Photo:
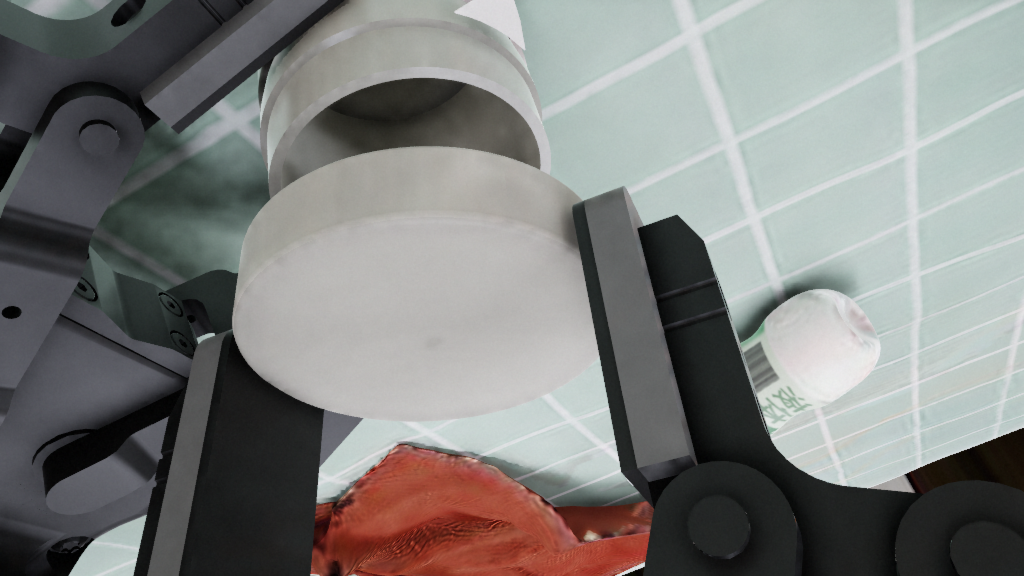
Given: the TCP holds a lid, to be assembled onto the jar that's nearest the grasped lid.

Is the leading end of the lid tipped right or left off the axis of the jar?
right

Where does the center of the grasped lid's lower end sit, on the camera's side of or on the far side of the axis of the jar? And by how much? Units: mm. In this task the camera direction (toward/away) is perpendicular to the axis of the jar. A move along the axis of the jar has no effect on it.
far side, 1 mm

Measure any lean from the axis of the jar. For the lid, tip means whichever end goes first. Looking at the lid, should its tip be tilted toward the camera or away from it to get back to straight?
away

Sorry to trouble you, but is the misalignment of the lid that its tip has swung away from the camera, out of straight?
No

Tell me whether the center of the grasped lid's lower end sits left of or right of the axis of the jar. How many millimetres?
left, 1 mm

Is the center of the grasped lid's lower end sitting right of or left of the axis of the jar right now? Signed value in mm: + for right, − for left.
-1
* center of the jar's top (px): (415, 186)
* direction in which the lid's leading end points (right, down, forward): [-0.10, -0.81, 0.58]
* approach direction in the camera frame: [-0.21, -0.78, 0.59]
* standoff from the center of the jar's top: 19 mm
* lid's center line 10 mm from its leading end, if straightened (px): (439, 330)
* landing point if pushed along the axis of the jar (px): (412, 189)
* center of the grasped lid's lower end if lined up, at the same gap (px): (432, 272)
